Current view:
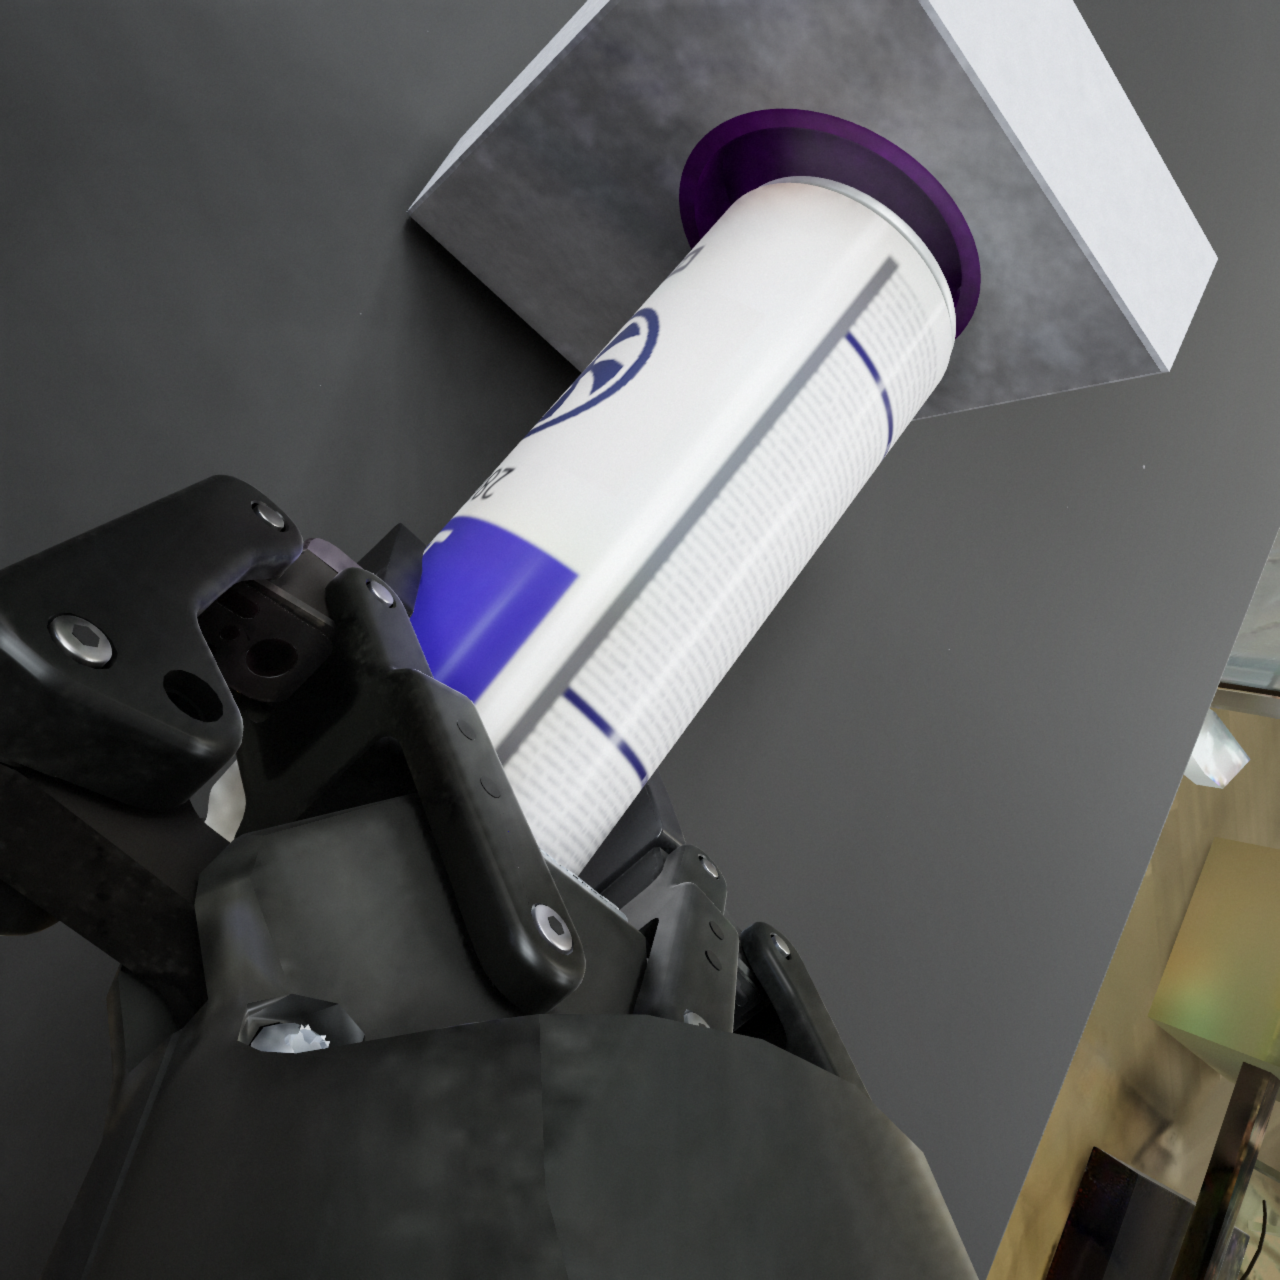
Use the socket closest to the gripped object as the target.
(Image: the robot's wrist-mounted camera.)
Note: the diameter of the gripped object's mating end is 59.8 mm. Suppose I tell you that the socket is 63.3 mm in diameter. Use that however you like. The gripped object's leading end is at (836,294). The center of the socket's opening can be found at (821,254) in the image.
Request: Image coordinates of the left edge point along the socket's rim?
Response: (697,183)

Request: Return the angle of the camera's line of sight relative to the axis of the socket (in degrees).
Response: 51.1°

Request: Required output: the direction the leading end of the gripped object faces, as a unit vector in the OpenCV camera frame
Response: [0.59, -0.76, 0.28]

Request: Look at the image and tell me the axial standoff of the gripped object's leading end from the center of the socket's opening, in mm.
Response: 5.0 mm

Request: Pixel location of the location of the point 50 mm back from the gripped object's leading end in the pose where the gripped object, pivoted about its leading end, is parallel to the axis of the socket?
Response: (736,473)

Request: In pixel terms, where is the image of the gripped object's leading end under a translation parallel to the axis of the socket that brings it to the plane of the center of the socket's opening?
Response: (846,277)

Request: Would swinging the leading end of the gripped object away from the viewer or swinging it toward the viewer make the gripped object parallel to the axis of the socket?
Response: Toward

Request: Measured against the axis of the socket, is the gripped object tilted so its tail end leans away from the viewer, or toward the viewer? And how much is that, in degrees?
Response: Toward, 1.9°

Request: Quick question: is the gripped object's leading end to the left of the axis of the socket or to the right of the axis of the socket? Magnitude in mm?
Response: Right, 7.3 mm

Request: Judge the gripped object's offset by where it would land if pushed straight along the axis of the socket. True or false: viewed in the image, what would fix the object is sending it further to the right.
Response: False

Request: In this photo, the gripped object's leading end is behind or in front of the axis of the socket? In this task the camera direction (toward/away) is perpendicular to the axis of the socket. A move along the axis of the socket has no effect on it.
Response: Behind

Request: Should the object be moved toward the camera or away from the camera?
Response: toward the camera

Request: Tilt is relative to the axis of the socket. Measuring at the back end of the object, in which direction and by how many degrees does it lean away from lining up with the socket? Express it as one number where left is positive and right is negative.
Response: +8.2°

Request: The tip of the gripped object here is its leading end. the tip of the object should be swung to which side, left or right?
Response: left

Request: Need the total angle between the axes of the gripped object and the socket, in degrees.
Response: 8.4°
